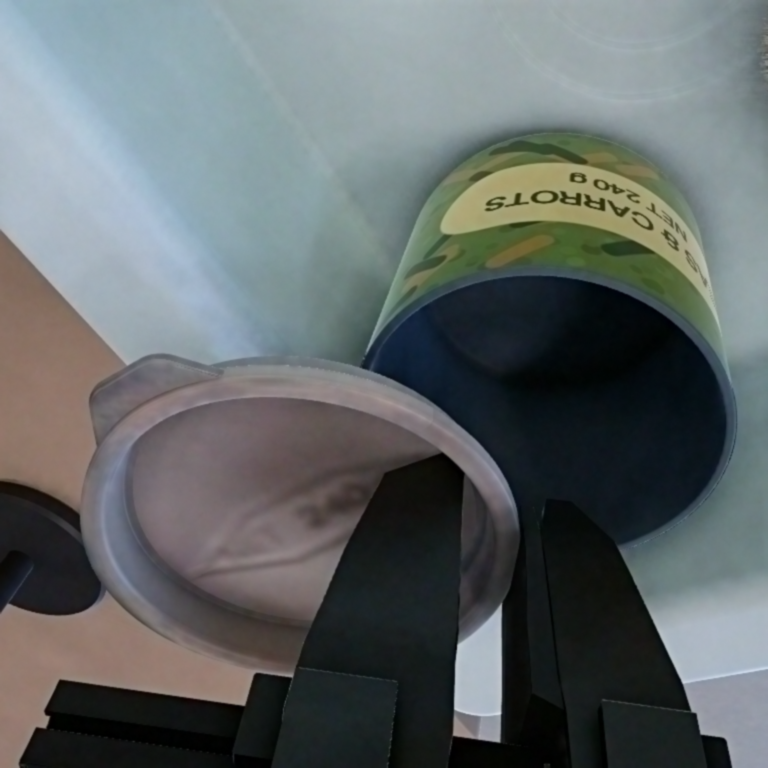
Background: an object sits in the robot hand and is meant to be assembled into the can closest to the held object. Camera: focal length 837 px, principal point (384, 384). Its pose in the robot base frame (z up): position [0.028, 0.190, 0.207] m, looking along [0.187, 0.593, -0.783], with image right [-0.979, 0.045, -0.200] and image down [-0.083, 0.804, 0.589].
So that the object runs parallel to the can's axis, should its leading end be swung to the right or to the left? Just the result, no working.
right
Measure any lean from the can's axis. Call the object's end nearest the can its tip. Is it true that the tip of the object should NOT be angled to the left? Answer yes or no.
yes
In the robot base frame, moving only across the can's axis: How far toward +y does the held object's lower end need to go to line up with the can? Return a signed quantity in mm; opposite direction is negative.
-0.1
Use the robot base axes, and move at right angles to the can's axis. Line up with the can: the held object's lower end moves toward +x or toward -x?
-x
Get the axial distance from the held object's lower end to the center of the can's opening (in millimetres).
22.8 mm
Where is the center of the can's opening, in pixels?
(535, 432)
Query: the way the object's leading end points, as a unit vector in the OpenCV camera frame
[0.03, -0.62, 0.78]
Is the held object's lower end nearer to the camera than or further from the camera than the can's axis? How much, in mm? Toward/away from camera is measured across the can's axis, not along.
further, 6.5 mm
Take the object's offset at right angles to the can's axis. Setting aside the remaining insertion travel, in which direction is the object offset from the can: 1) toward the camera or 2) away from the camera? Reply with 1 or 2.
2
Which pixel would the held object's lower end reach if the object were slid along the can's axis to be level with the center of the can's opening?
(341, 414)
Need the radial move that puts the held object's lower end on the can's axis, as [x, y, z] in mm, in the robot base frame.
[-33.8, -0.1, 0.0]
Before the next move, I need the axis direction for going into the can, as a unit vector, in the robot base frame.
[0.00, 0.00, -1.00]
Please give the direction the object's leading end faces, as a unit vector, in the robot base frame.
[0.17, -0.03, -0.99]
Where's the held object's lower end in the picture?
(306, 505)
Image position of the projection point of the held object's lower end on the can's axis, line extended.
(526, 530)
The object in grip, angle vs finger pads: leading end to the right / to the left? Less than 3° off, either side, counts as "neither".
left
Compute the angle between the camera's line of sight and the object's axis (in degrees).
47°
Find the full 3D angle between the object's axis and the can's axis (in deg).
10°
